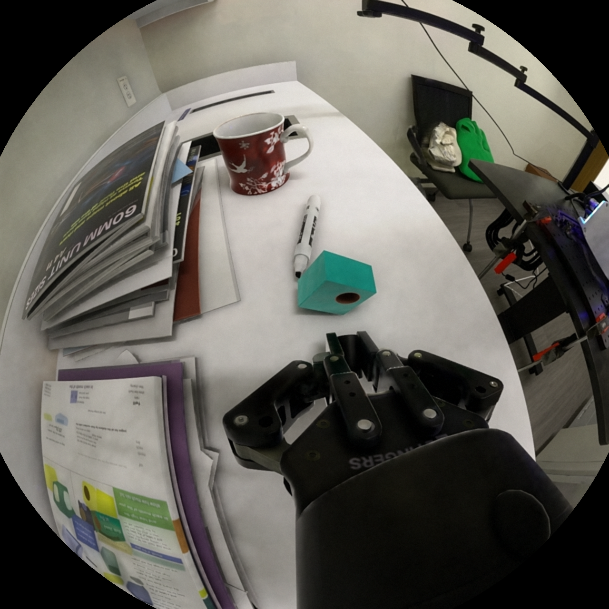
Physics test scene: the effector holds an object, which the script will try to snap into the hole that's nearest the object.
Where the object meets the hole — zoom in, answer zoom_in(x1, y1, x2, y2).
zoom_in(280, 250, 410, 380)
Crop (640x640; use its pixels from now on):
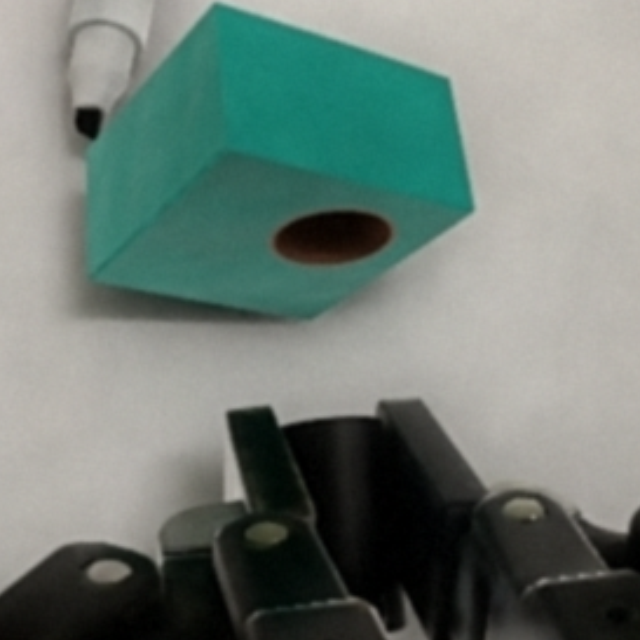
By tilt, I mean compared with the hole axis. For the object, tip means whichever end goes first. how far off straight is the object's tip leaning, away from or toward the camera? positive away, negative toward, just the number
-11°
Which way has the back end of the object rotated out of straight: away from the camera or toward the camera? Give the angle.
Away from the camera, 11°
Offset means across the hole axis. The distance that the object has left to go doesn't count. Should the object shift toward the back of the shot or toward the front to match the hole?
Toward the front
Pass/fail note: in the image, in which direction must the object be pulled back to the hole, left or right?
Right
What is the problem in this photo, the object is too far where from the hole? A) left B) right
A
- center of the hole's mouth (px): [332, 238]
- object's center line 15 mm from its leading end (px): [337, 521]
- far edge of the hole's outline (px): [335, 264]
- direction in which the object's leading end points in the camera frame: [-0.06, -0.96, 0.26]
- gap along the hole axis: 28.7 mm
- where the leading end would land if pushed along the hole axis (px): [312, 253]
